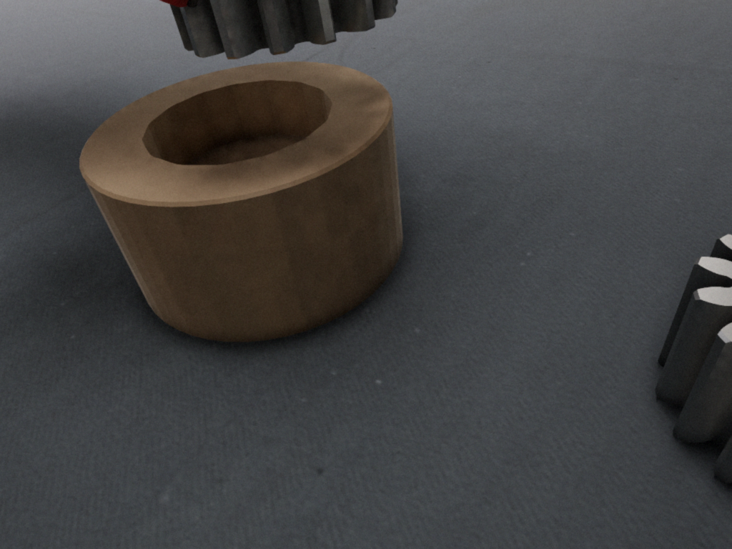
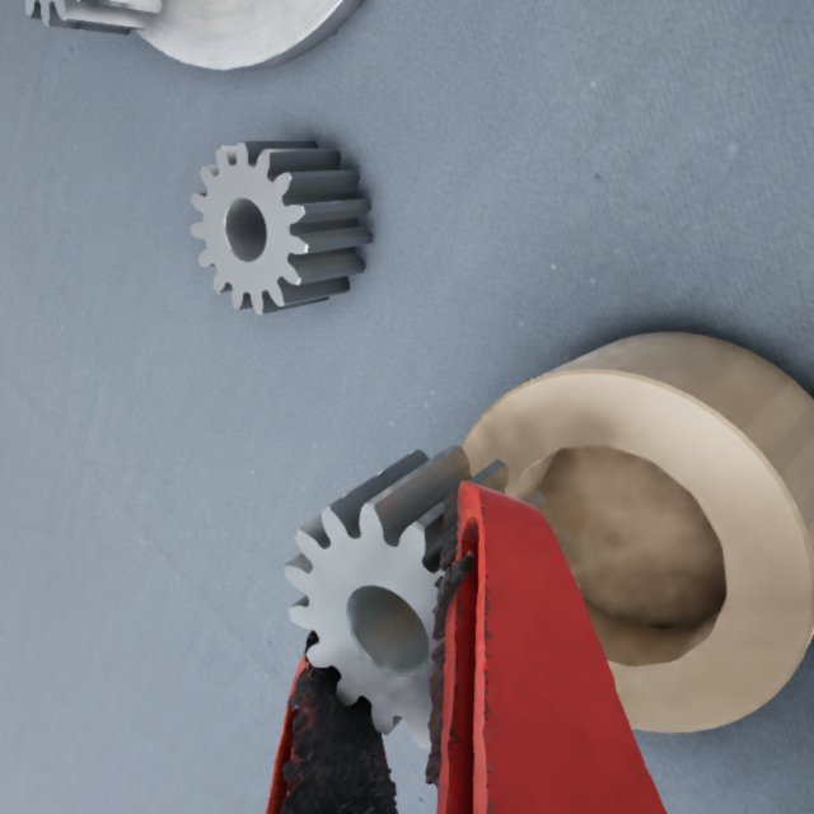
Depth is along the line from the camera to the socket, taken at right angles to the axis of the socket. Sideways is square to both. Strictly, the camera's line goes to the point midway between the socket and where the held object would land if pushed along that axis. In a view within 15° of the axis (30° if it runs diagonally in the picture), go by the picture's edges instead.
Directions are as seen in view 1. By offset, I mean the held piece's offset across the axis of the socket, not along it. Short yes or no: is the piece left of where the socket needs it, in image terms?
No
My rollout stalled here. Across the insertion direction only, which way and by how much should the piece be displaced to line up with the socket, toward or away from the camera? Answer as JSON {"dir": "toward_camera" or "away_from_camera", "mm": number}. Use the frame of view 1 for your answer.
{"dir": "away_from_camera", "mm": 8}
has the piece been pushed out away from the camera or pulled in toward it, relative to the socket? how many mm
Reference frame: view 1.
pulled in toward the camera, 8 mm
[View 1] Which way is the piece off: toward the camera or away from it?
Toward the camera, 8 mm.
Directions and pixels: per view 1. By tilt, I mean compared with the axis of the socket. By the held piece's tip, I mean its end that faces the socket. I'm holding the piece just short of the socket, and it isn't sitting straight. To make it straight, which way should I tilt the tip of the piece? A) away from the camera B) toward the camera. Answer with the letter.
A
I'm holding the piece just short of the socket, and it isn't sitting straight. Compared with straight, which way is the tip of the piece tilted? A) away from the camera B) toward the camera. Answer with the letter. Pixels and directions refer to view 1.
B
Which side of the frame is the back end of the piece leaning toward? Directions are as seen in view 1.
Left
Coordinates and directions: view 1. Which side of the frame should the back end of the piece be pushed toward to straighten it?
Right
